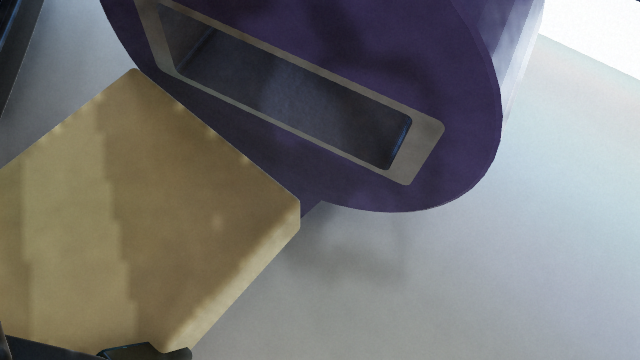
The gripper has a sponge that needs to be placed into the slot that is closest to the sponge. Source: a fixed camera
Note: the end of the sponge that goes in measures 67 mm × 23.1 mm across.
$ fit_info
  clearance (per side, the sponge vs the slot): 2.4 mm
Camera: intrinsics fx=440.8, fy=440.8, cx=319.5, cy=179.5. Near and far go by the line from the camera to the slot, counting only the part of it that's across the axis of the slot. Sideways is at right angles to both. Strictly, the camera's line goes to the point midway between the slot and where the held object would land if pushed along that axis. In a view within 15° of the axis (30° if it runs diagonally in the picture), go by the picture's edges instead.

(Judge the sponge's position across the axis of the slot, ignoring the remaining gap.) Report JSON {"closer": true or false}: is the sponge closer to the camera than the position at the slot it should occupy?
{"closer": false}
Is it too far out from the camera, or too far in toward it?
Too far out from the camera, 23.8 mm.
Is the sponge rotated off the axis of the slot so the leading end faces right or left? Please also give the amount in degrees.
Right, 11.4 degrees
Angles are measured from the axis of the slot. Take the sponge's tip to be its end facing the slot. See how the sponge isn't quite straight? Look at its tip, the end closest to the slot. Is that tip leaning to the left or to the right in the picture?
Right
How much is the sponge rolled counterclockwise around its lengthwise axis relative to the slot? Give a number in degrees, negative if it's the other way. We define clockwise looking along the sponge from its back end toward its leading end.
1.1
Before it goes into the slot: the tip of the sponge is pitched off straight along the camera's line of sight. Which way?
Toward the lens
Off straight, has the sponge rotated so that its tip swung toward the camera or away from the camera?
Toward the camera
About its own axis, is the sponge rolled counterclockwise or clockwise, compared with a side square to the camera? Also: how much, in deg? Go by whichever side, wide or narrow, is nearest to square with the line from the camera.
Counterclockwise, 26.5 degrees
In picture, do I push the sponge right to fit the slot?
Yes
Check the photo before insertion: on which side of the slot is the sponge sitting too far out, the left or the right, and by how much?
The left, 4.8 mm
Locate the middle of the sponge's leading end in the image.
[219, 146]
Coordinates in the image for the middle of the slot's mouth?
[278, 92]
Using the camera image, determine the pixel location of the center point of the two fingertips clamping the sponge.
[89, 297]
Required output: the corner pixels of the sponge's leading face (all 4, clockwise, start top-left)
[133, 63], [303, 200], [302, 227], [156, 105]
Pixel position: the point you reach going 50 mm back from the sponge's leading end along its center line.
[85, 271]
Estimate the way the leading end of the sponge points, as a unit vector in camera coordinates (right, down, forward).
[0.64, -0.69, 0.33]
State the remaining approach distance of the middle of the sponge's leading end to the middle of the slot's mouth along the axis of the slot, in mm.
13.2 mm
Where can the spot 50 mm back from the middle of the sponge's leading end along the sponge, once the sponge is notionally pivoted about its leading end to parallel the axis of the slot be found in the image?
[114, 294]
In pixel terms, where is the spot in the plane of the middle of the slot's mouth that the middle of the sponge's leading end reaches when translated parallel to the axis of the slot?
[242, 115]
